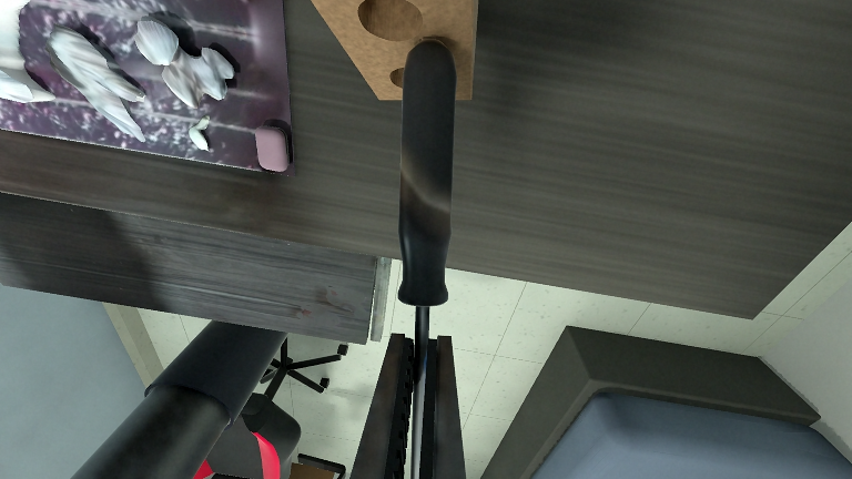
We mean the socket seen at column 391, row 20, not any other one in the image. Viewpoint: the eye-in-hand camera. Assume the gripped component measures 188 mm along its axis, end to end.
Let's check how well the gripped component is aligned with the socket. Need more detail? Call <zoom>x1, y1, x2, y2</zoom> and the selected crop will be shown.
<zoom>330, 0, 640, 310</zoom>
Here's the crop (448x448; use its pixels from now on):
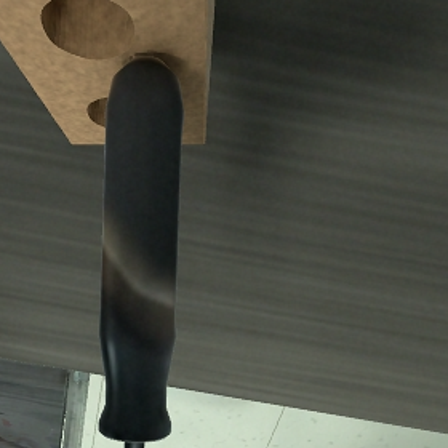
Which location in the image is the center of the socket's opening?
(88, 29)
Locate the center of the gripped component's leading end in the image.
(146, 64)
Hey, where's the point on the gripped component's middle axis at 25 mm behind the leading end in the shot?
(142, 172)
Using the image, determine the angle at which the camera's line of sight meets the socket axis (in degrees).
56°
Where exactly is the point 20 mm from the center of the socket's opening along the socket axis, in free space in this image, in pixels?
(83, 125)
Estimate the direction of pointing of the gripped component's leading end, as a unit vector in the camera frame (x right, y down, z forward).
[0.03, -1.00, -0.04]
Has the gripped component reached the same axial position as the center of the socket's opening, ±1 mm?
Yes
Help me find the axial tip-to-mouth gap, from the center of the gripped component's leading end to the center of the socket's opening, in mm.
0.4 mm
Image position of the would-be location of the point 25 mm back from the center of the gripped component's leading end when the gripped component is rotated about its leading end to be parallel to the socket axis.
(139, 171)
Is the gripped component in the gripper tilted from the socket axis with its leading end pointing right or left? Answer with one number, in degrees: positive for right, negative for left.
-2
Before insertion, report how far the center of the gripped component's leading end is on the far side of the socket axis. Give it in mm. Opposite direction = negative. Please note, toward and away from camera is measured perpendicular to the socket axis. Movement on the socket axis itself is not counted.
+8.9
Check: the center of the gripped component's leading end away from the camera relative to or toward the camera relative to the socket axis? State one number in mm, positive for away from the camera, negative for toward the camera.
+8.9
